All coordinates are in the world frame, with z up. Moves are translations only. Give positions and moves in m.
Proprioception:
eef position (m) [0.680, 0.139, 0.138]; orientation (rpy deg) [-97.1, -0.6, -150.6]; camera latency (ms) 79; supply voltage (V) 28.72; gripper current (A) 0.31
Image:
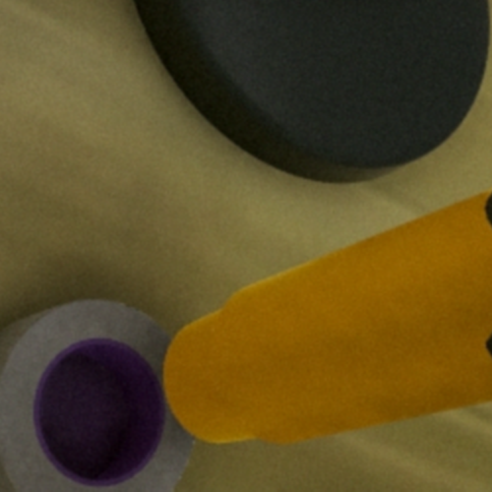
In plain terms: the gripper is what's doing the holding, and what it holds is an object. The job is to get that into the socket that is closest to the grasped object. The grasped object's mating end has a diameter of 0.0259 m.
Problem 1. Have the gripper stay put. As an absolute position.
[0.680, 0.139, 0.138]
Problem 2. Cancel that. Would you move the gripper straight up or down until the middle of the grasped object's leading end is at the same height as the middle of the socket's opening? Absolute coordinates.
[0.680, 0.139, 0.121]
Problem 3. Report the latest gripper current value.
0.31 A
